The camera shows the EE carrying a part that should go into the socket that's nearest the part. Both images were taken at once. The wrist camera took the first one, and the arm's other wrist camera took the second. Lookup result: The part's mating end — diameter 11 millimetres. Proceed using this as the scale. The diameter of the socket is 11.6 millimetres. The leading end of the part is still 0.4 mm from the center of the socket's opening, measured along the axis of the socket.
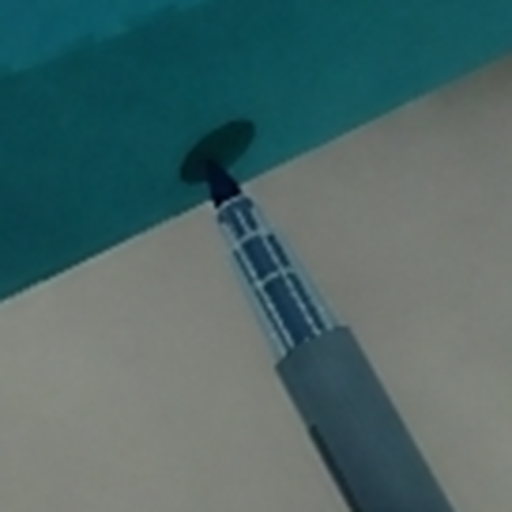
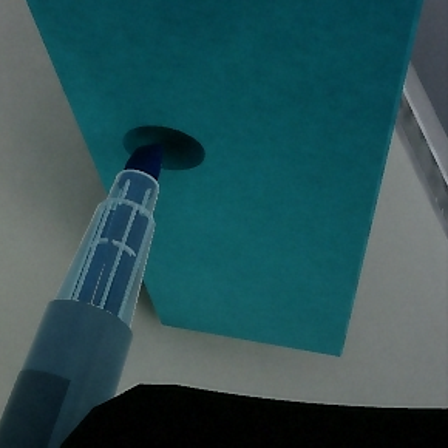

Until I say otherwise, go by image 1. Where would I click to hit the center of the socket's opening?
(217, 152)
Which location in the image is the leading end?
(210, 165)
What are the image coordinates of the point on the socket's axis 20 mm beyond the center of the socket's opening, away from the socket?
(309, 277)
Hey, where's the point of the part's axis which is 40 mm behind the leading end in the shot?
(363, 439)
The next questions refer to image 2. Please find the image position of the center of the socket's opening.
(163, 148)
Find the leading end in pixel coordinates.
(151, 145)
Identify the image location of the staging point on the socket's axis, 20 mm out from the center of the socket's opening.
(133, 282)
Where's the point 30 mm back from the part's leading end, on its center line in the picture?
(81, 345)
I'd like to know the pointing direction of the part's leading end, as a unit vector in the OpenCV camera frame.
[0.34, -0.78, 0.52]
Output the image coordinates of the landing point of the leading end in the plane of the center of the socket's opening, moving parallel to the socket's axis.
(151, 143)
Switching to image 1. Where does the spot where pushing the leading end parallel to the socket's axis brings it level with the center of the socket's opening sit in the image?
(208, 163)
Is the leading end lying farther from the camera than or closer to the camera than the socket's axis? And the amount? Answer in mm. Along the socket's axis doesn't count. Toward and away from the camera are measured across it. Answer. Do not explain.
farther, 0.7 mm
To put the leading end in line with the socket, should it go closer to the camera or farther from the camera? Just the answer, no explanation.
closer
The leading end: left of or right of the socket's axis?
left
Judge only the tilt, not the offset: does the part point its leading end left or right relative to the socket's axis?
right
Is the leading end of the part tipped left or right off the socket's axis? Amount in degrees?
right, 7°
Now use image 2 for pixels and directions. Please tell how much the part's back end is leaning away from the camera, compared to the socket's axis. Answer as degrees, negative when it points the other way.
-5
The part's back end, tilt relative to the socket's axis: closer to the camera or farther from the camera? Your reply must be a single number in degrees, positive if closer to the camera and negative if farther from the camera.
5
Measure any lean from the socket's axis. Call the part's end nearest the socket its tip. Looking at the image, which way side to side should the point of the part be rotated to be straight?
Left
